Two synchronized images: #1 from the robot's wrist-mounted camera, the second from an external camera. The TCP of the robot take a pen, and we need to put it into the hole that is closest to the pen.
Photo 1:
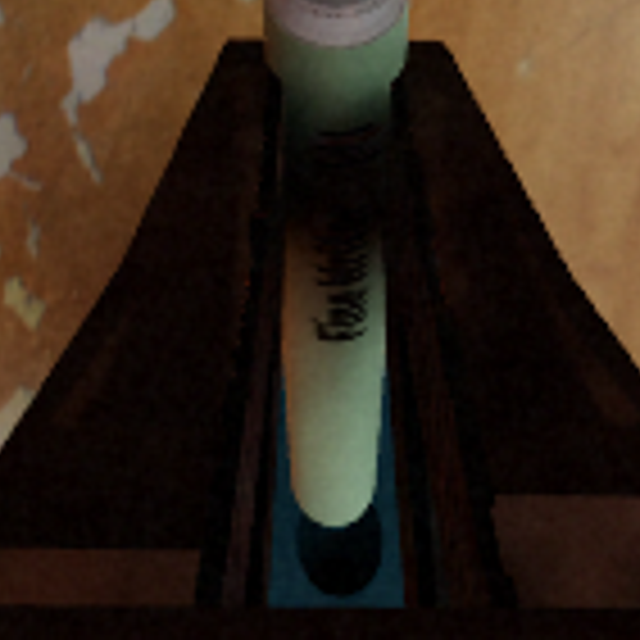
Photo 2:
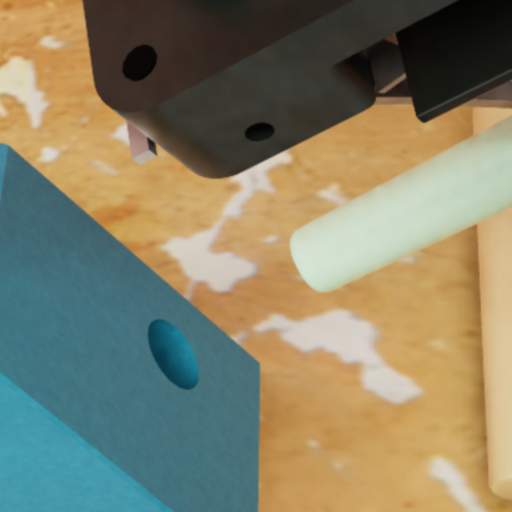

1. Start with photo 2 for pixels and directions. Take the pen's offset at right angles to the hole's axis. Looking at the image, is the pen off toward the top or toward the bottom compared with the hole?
It's off toward the top of the image.

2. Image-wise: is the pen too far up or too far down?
Too far up

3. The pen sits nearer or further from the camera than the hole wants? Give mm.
Nearer, 1 mm.

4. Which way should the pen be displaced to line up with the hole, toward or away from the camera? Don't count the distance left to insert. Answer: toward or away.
away

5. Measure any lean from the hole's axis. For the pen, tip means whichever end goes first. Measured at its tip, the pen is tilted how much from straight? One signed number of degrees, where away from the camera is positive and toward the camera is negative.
-3°

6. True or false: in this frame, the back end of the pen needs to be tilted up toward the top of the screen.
True

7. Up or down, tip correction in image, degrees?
Down 3°
